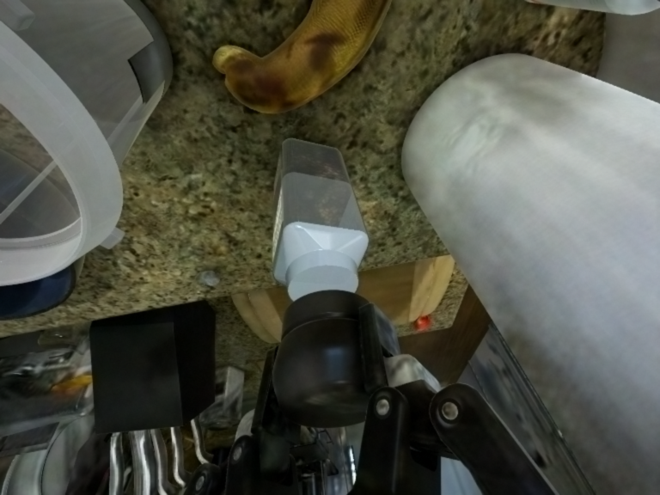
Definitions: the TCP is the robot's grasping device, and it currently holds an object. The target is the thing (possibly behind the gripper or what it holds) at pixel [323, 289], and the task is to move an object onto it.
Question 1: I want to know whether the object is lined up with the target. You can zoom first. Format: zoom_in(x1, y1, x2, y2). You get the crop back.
zoom_in(180, 215, 460, 495)
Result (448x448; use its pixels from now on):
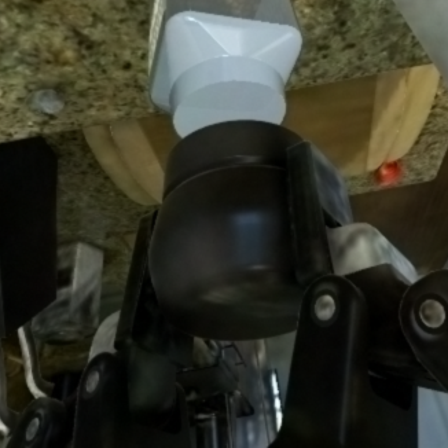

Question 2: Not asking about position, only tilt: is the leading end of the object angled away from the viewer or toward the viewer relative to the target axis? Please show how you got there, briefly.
If it were straight, the object would be seen about 60° from end-on
It's seen about 55° from end-on
Its back end leans 60 - 55 = 5° toward the viewer, so its leading end points away from the viewer
Answer: Away

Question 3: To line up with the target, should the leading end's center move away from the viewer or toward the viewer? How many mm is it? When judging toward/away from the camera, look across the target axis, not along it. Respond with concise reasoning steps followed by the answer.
Leading end at x=239, y=166, target at x=230, y=119
Gap along the axis ≈ 22.2 mm
Pushed straight on, it lands at x=231, y=112
Its miss has a component of 7.5 px toward the viewer
Scale that way ≈ 1.68 px/mm
Offset = 7.5 / 1.68 = 4.5 mm
Answer: 4.5 mm away

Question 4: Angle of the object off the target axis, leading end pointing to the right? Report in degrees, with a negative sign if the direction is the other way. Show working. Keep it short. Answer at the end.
Leading end at x=239, y=166
30 mm back along its center line: x=247, y=260
If it were straight, that would be at x=254, y=263
The difference has a component of 6.3 px to the left
At about 3.68 px/mm, that's 6.3 / 3.68 = 1.7 mm
Its back end leans asin(1.7 / 30) = 3° that way, so its leading end points to the right
Answer: 3

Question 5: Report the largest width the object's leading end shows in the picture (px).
147

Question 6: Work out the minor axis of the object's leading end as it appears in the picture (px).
87

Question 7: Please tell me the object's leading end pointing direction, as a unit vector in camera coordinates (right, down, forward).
[-0.07, -0.65, 0.75]

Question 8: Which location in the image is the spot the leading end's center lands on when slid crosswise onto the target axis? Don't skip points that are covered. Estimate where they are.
x=238, y=174
